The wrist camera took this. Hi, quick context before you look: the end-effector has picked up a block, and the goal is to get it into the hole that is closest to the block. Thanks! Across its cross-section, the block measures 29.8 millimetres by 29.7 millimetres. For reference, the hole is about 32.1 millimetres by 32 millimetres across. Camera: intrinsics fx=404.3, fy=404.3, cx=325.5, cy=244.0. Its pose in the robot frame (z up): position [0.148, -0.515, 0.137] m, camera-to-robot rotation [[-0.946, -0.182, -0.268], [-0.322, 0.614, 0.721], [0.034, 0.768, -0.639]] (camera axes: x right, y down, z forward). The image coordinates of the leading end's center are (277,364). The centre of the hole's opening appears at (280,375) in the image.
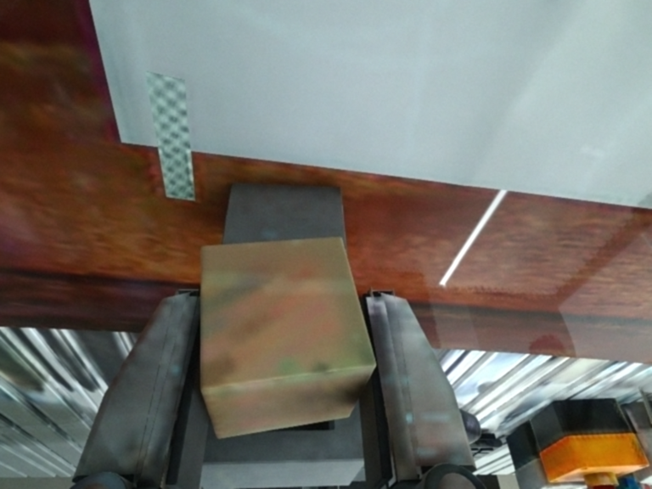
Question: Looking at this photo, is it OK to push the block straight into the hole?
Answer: No. Twist the block 9° clockwise, as seen from its back end. Shift the block 0.8 mm right and 8.0 mm farther from the camera. Then push it straight in.
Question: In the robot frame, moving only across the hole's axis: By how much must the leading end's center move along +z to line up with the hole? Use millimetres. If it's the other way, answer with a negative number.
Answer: -8.1
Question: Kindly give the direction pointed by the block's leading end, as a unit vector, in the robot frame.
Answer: [-0.21, 0.98, -0.01]
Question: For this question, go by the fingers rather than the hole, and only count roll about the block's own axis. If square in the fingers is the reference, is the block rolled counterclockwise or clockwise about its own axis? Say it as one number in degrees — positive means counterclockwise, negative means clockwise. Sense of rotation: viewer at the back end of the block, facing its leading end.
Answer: 9
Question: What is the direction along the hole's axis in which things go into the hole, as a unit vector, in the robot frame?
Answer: [-0.24, 0.97, 0.00]
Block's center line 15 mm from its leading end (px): (279,336)
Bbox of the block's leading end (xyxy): [214, 305, 349, 439]
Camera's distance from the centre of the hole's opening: 13.2 cm
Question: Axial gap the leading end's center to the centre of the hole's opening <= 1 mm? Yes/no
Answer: No
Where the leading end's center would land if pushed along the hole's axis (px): (277,402)
